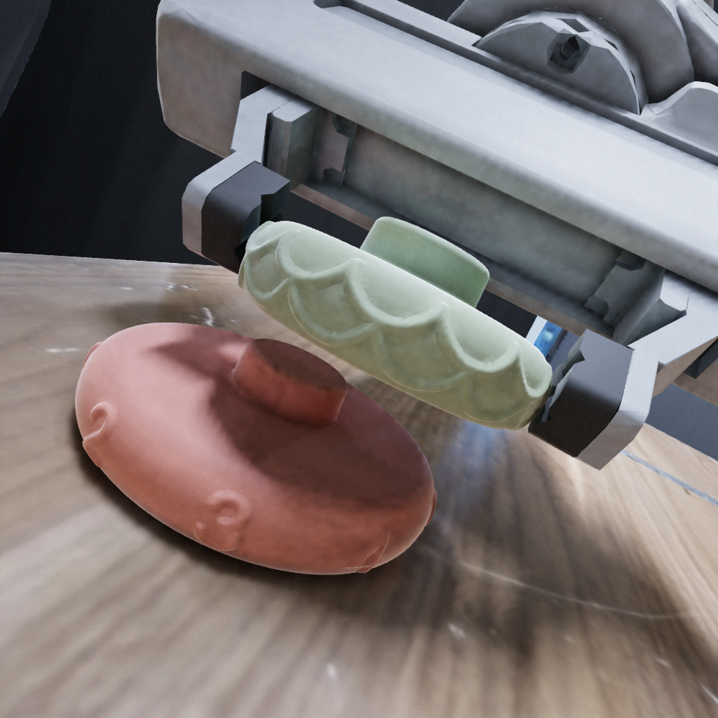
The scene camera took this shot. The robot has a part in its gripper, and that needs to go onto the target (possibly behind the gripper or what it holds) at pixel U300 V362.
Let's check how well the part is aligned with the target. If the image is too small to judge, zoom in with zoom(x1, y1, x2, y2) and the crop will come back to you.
zoom(210, 60, 650, 500)
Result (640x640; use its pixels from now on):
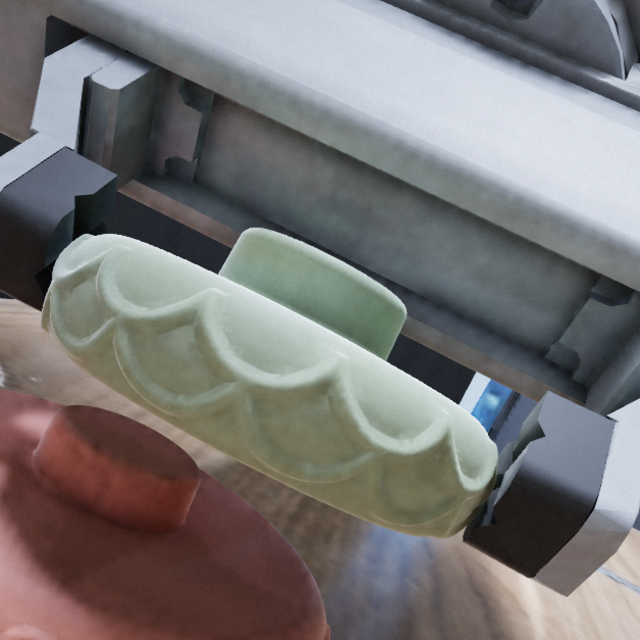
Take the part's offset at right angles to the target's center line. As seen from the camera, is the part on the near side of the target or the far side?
near
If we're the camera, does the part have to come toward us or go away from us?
away from us
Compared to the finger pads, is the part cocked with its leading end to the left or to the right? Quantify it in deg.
0.4° right
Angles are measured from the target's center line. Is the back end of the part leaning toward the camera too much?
No
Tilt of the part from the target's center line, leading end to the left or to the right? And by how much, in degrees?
1.0° left
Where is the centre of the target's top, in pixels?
[132, 439]
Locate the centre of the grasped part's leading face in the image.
[239, 437]
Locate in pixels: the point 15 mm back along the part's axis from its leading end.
[288, 343]
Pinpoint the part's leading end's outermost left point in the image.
[44, 337]
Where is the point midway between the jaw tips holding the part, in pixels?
[248, 398]
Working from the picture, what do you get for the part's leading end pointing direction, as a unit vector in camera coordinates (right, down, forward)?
[-0.46, 0.88, 0.10]
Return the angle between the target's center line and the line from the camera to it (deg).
73.2
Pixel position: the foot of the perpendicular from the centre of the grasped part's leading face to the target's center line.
[161, 378]
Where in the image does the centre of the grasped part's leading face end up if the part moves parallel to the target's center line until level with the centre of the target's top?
[206, 503]
